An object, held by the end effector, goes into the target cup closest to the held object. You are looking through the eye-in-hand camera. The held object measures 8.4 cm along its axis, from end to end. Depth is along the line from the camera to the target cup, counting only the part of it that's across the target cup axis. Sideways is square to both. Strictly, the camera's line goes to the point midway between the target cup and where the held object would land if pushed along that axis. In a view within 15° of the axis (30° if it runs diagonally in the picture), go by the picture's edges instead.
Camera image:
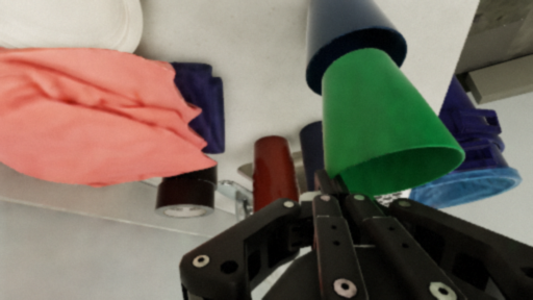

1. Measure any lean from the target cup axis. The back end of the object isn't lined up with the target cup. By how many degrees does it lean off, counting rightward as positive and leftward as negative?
+2°
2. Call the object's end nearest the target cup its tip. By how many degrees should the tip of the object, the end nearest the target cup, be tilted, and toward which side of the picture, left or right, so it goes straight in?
2° to the right
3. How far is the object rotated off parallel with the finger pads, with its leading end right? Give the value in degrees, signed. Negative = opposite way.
-7
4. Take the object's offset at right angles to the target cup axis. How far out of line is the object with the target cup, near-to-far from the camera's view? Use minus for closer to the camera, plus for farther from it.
-11 mm
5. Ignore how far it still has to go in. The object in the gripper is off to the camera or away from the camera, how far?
To the camera, 11 mm.
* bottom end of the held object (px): (355, 75)
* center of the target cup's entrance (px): (354, 68)
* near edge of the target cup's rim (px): (344, 34)
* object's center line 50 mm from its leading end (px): (374, 130)
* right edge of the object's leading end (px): (391, 61)
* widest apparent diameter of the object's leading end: 74 px
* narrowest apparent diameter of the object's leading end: 43 px
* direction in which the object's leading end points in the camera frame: [-0.10, -0.88, 0.47]
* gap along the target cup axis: 16 mm
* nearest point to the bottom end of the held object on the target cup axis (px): (358, 83)
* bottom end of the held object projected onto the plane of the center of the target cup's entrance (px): (350, 60)
